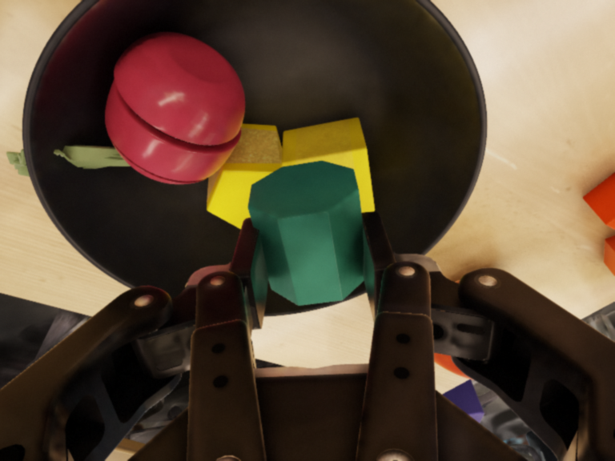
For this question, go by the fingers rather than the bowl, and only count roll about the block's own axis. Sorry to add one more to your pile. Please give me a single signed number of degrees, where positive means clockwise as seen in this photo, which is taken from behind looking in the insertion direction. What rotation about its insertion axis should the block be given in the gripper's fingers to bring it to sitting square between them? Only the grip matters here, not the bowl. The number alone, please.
5

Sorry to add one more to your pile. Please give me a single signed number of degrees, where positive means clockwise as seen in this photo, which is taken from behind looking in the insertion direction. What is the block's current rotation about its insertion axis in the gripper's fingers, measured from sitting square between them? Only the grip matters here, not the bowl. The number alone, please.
-5

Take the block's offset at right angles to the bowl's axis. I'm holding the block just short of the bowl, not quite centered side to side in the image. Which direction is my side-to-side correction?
Leftward.

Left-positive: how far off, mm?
-14.9 mm

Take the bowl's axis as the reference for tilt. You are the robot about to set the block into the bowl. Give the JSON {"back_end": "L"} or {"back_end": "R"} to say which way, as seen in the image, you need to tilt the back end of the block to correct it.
{"back_end": "R"}

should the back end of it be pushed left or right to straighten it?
right

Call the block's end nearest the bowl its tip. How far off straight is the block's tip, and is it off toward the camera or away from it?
12°, away from the camera

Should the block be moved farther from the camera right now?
No

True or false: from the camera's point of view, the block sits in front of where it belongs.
False
